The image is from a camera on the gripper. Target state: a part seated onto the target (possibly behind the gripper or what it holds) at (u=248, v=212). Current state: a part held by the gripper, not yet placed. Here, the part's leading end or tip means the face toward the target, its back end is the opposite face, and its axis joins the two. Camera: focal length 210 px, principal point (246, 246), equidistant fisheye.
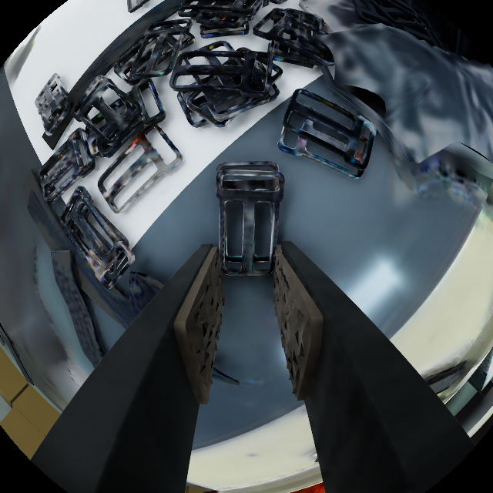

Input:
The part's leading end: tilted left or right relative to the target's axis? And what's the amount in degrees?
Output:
Unclear from this view: somewhere between 7 degrees left and 27 degrees right. I'd look again from closer, or from another side.
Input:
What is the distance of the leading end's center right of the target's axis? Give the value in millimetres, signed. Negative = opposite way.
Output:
0.0
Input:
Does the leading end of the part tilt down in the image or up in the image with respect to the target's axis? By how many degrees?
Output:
Unclear from this view: somewhere between 34 degrees up and 0 degrees. A closer look or another angle would help.
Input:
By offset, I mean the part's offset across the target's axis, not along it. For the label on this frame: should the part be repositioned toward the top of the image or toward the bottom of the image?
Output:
Top
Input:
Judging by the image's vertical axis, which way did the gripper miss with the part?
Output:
Down
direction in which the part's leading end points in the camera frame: [-0.01, -0.28, 0.96]
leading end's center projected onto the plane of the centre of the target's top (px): (248, 223)
